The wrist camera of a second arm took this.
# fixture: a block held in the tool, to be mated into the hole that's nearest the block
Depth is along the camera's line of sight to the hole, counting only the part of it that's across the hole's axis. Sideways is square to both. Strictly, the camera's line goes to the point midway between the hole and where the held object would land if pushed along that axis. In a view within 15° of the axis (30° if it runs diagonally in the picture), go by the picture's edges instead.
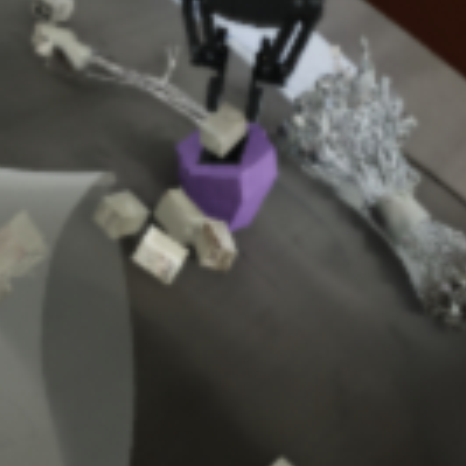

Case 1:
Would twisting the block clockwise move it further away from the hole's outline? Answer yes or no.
Yes

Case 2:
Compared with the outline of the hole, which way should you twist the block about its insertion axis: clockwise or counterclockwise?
Twist it counterclockwise.

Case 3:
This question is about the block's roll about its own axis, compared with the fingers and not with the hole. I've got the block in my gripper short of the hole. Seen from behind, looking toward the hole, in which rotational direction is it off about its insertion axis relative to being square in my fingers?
Clockwise

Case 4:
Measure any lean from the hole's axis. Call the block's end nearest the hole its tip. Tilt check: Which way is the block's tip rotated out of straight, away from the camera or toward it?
The tip is rotated 14° away from the camera.
